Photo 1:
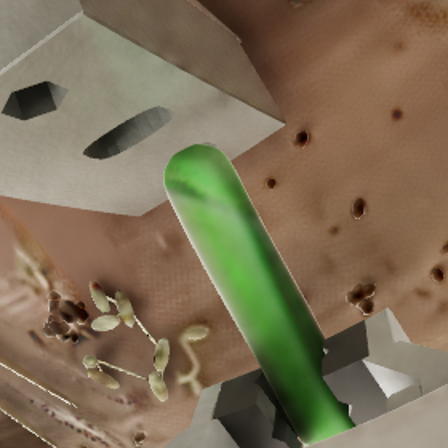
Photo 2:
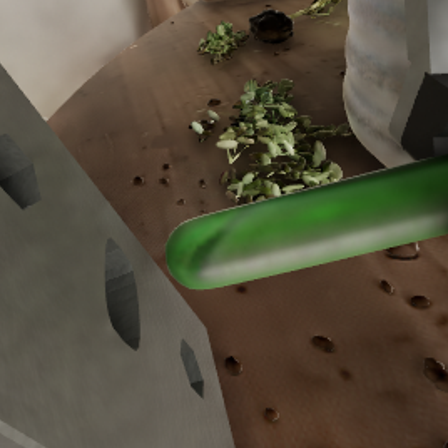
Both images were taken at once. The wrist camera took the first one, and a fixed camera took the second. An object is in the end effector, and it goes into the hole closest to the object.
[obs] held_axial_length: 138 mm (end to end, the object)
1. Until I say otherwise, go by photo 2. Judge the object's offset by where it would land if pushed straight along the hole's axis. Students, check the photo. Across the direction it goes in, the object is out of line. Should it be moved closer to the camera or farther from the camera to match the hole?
Closer
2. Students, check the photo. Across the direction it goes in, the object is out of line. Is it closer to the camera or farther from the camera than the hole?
Farther
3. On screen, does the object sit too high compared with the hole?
Yes
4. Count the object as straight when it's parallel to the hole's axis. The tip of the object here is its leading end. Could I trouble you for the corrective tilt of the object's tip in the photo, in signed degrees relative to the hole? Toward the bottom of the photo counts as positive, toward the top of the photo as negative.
+7.8°
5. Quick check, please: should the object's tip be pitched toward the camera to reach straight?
No
